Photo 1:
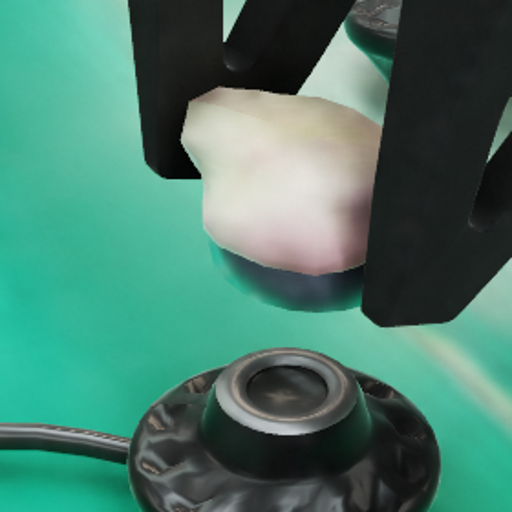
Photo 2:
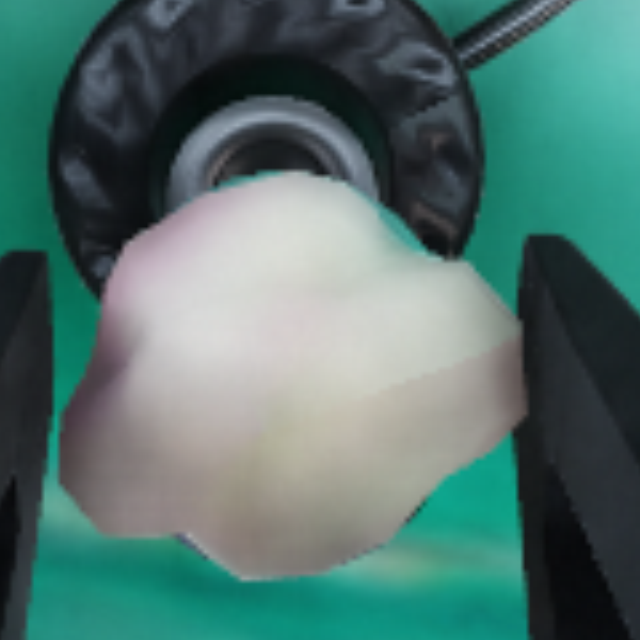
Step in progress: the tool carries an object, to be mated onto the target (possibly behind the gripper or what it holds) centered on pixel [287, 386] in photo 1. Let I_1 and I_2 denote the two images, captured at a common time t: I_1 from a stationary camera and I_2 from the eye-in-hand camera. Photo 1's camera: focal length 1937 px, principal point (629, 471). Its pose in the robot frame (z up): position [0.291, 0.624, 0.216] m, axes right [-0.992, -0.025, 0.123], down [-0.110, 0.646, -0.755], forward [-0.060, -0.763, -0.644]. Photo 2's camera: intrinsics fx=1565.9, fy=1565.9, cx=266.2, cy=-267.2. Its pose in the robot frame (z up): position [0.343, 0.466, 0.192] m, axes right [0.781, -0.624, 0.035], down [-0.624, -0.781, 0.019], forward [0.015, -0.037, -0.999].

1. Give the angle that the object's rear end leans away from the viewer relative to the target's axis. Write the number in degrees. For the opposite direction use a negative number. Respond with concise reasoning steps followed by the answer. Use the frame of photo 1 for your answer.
Leading end at (313, 245)
10 mm back along its center line: (315, 179)
If it were straight, that would be at (315, 175)
The difference has a component of 3.8 px toward the viewer
At about 4.56 px/mm, that's 3.8 / 4.56 = 0.8 mm
Its rear end leans asin(0.8 / 10) = 5° that way, so its leading end points away from the viewer
So: -5
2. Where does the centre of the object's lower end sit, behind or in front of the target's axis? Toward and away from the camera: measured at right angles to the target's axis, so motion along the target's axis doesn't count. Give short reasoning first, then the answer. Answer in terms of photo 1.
Photo 1: leading end at (313, 245), target at (287, 386)
Photo 2: leading end at (283, 345), target at (272, 202)
Let g be the gap along the axis, d the offset away from photo 1's camera, and s the offset to the right in photo 1
s ≈ 2.9 mm
In photo 1 it looks 17.2 mm out along the axis: 0.78 g + 0.62 d = 17.2
In photo 2 it looks -0.5 mm across the axis (right is positive): 0.64 d - 0.77 s = -0.5
Solving: g = 19.9 mm, d = 2.7 mm
So: Behind
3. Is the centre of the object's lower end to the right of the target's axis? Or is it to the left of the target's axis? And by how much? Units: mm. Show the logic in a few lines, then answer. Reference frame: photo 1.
Leading end at (313, 245), target at (287, 386)
Gap along the axis ≈ 19.8 mm
Pushed straight on, it lands at (310, 373)
Its miss has a component of 23.2 px to the right
Scale that way ≈ 7.91 px/mm
Offset = 23.2 / 7.91 = 2.9 mm
So: 2.9 mm right
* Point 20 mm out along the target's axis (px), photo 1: (288, 256)
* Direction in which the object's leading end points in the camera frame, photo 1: [-0.13, 0.70, 0.70]
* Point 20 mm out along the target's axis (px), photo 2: (282, 291)
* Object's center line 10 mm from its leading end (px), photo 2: (280, 399)
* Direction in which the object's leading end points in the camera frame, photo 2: [0.03, 0.04, 1.00]
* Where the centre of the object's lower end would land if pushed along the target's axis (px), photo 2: (272, 249)
